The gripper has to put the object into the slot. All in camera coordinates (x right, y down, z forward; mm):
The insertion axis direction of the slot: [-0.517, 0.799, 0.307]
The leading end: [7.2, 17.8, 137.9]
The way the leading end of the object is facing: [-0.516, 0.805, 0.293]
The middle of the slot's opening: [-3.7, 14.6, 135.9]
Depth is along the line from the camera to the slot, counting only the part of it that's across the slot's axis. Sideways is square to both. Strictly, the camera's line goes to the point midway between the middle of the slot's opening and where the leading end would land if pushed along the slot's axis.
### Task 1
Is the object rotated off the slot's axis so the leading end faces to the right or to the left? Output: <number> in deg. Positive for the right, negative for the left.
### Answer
0
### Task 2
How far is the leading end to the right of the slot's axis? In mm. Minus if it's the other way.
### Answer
10.6
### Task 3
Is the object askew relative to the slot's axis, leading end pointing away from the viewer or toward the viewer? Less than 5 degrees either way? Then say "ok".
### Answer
ok
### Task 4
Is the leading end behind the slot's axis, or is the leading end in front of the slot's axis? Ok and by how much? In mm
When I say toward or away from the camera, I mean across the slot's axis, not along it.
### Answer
Behind, 3.8 mm
